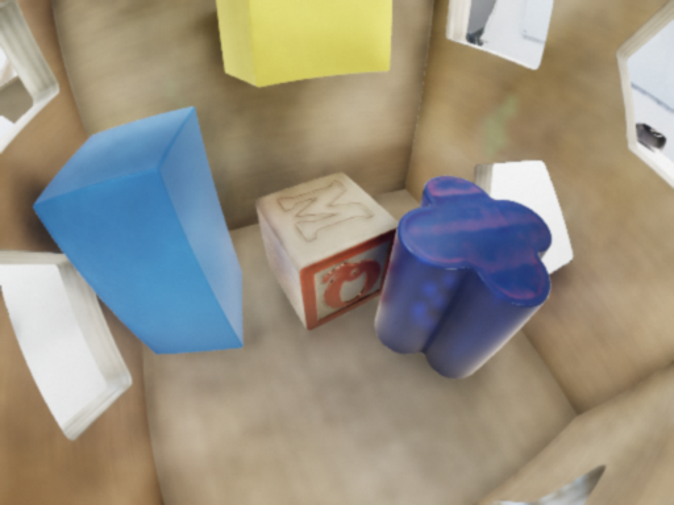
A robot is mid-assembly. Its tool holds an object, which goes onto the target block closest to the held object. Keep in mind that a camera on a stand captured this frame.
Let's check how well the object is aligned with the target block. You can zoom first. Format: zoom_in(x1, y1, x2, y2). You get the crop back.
zoom_in(120, 0, 520, 400)
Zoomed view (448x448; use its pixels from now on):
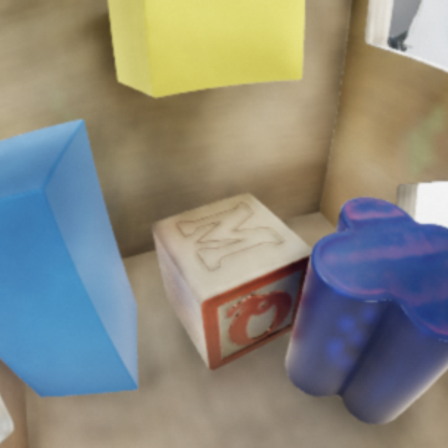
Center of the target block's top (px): (229, 235)
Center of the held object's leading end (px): (201, 76)
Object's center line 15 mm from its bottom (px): (197, 9)
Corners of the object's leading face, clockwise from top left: (117, 82), (229, 64), (303, 80), (153, 98)
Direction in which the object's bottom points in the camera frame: [0.01, 0.71, 0.70]
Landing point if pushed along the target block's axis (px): (207, 208)
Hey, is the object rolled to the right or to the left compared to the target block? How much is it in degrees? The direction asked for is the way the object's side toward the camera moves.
0°
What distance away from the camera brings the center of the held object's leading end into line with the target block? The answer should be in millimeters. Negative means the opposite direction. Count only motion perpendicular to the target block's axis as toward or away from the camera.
-11.7
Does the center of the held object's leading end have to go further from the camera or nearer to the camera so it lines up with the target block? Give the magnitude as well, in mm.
Nearer, 11.7 mm
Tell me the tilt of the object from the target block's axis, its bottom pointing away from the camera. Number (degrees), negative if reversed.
-3
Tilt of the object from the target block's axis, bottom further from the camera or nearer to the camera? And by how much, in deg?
Nearer, 3°
